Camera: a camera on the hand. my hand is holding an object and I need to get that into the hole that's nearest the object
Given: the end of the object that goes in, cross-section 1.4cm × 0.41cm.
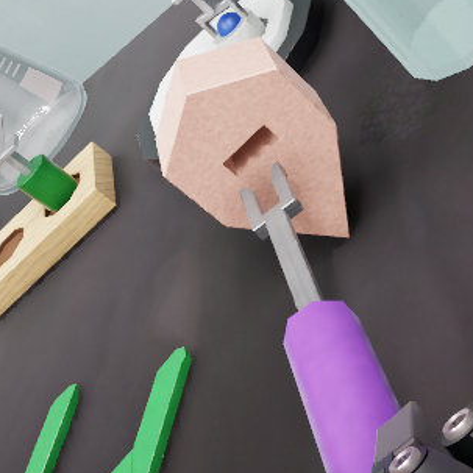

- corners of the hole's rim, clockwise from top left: (222, 164), (263, 124), (279, 138), (237, 177)

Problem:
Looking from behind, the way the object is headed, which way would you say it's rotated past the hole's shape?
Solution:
Clockwise.
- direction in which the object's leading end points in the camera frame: [-0.22, -0.51, 0.83]
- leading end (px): (262, 180)
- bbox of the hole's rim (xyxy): [222, 124, 279, 177]
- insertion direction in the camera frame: [-0.22, -0.50, 0.84]
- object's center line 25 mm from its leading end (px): (280, 225)
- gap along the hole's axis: 2.9 mm
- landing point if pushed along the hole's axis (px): (260, 175)
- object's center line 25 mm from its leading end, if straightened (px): (279, 225)

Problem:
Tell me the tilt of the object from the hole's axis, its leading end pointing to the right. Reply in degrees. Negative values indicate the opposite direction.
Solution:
0.0
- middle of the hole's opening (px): (250, 151)

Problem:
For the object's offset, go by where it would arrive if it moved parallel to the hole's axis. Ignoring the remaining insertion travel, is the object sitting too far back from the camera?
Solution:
Yes.

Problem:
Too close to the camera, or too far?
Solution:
Too far.
